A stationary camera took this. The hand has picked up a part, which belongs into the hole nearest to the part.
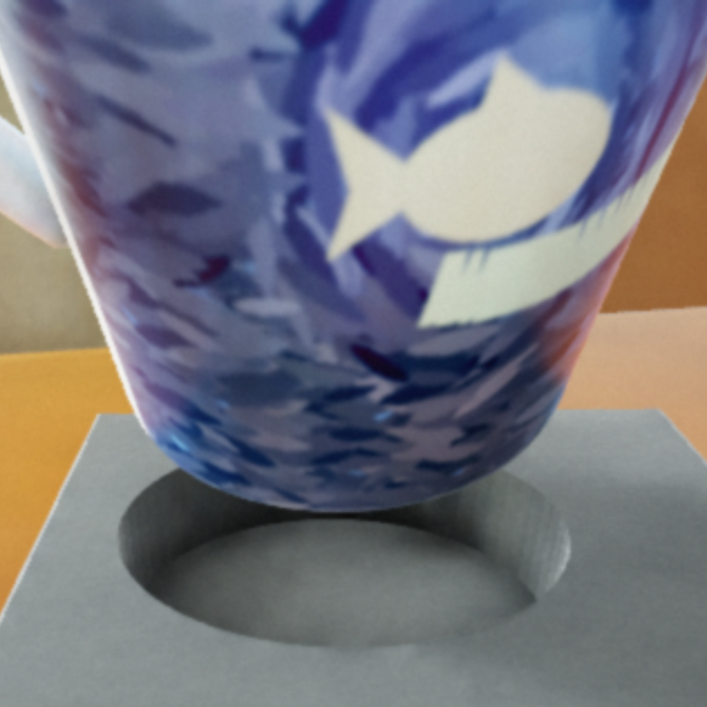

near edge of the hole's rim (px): (335, 647)
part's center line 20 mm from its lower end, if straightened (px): (346, 236)
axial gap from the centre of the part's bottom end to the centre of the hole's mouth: 19 mm
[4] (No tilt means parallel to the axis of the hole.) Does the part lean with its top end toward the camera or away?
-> toward
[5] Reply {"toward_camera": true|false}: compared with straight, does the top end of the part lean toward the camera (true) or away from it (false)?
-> {"toward_camera": true}
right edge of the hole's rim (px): (566, 526)
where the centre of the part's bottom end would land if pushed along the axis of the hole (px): (337, 493)
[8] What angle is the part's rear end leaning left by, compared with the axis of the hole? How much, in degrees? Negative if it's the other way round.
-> 1
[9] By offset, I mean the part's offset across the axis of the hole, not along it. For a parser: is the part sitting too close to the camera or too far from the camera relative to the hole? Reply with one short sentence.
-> It is too far from the camera.
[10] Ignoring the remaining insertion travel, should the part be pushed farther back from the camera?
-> No.
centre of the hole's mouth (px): (339, 521)
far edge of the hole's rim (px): (342, 436)
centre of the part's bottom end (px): (341, 381)
